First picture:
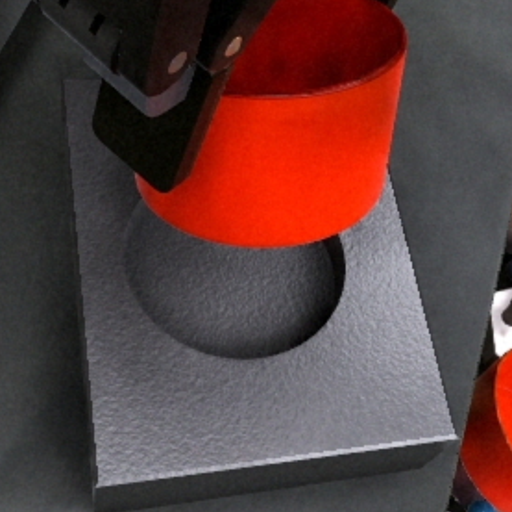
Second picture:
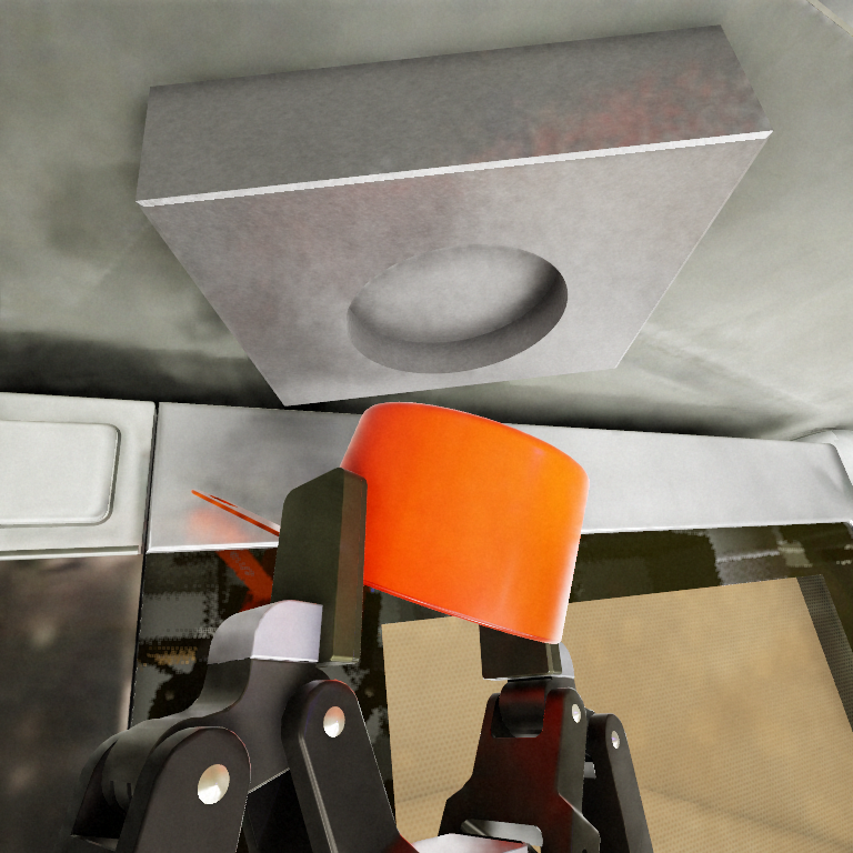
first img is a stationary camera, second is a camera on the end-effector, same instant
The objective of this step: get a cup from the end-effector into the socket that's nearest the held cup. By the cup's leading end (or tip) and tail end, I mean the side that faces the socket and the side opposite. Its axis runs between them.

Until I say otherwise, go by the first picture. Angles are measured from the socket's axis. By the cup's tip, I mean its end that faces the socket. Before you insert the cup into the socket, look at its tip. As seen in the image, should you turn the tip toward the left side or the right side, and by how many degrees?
The left side, 15 degrees

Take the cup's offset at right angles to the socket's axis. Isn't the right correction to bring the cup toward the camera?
Yes

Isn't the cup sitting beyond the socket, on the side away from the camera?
Yes

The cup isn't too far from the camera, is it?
Yes, it is.

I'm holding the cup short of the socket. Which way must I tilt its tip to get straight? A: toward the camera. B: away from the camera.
B
